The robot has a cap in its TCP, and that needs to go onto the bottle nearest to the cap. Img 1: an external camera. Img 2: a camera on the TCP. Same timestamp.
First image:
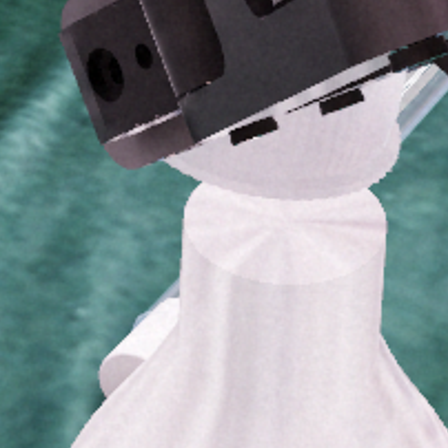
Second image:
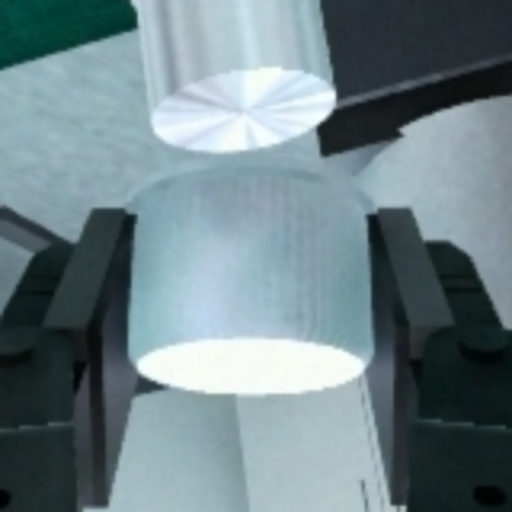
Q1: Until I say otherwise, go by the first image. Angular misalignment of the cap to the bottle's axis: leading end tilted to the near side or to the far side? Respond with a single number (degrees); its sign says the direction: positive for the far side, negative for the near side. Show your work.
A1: Leading end at (264, 124)
10 mm back along its center line: (277, 56)
If it were straight, that would be at (266, 59)
The difference has a component of 3.7 px to the far side
At about 4.47 px/mm, that's 3.7 / 4.47 = 0.8 mm
Its tail end leans asin(0.8 / 10) = 5° that way, so its leading end points to the near side
So: -5
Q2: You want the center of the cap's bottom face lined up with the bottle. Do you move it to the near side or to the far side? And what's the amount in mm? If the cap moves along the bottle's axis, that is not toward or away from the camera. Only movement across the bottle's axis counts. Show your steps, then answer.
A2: The first image: leading end at (264, 124), bottle at (285, 218)
The second image: leading end at (252, 206), bottle at (244, 114)
Let g be the gap along the axis, d the offset away from the first image's camera, and s the offset to the right in the first image
s ≈ -3.2 mm
In the first image it looks 11.8 mm out along the axis: 0.79 g + 0.61 d = 11.8
In the second image it looks -0.9 mm across the axis (right is positive): -0.74 d - 0.68 s = -0.9
Solving: g = 11.7 mm, d = 4.2 mm
So: 4.2 mm to the near side
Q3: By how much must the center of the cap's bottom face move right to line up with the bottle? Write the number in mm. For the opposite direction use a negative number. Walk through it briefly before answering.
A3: Leading end at (264, 124), bottle at (285, 218)
Gap along the axis ≈ 11.6 mm
Pushed straight on, it lands at (261, 198)
Its miss has a component of 25.2 px left
Scale that way ≈ 7.77 px/mm
Offset = 25.2 / 7.77 = 3.2 mm
So: +3.2
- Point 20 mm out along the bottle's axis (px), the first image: (291, 90)
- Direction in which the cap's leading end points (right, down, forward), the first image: [-0.18, 0.81, 0.56]
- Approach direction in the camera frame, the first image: [-0.05, 0.78, 0.63]
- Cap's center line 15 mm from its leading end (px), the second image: (250, 314)
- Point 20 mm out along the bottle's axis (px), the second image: (265, 252)
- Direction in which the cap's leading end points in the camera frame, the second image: [0.00, -0.85, 0.53]
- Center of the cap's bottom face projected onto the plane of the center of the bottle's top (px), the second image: (240, 129)
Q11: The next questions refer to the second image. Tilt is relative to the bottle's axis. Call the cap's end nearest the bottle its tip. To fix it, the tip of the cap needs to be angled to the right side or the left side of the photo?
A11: It needs to be angled to the left side.
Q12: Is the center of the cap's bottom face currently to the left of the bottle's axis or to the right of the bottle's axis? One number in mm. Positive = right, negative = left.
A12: -0.9
